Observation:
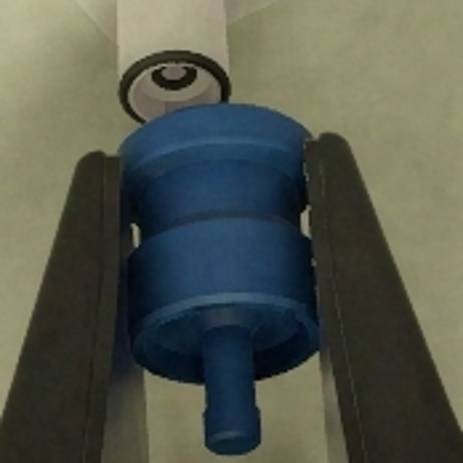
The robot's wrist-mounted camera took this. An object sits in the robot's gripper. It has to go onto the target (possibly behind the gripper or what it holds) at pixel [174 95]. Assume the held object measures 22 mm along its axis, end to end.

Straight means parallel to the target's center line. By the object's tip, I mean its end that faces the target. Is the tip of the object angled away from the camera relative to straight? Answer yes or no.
no
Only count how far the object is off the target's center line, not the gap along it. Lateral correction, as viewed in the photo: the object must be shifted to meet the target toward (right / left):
Left
